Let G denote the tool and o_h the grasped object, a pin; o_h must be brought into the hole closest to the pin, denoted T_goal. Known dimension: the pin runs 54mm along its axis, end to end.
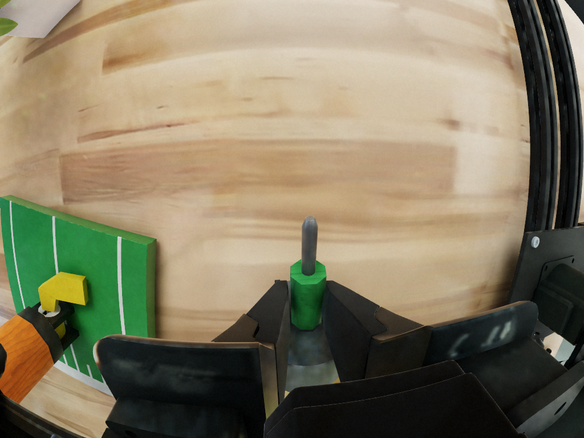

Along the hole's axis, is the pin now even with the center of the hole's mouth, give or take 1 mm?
yes
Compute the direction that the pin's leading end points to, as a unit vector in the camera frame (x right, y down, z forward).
[0.01, 0.82, 0.57]
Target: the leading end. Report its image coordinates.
(306, 317)
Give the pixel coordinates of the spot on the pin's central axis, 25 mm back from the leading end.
(307, 281)
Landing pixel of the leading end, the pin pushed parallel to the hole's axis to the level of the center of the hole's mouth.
(306, 318)
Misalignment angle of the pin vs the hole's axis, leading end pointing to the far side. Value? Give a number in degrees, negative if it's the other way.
-2
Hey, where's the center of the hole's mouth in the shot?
(305, 318)
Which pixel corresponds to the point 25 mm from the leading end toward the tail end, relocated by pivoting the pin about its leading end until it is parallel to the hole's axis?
(308, 282)
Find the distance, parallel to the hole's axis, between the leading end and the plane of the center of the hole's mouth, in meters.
0.0006 m
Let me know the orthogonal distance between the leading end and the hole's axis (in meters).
0.0004
